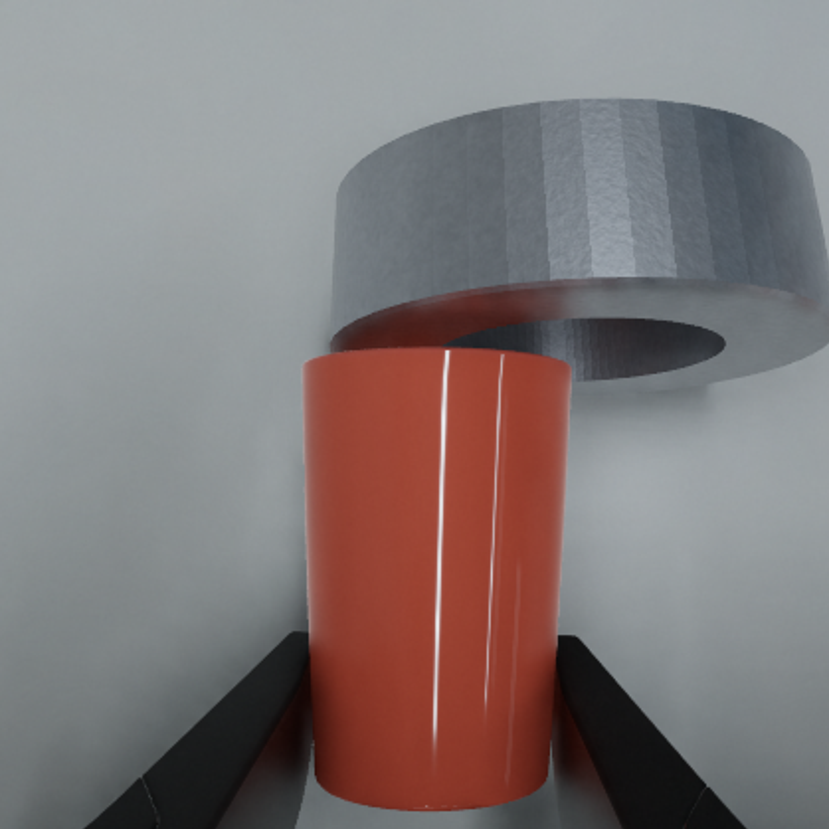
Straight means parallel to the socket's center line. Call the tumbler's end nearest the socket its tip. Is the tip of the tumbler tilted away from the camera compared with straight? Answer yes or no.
no

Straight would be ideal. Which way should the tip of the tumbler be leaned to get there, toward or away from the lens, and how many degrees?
Away from the lens, 4°

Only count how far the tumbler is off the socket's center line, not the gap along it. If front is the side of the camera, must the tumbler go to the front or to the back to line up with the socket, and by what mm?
To the back, 6 mm.

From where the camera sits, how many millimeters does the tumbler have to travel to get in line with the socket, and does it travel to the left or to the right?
22 mm, to the right
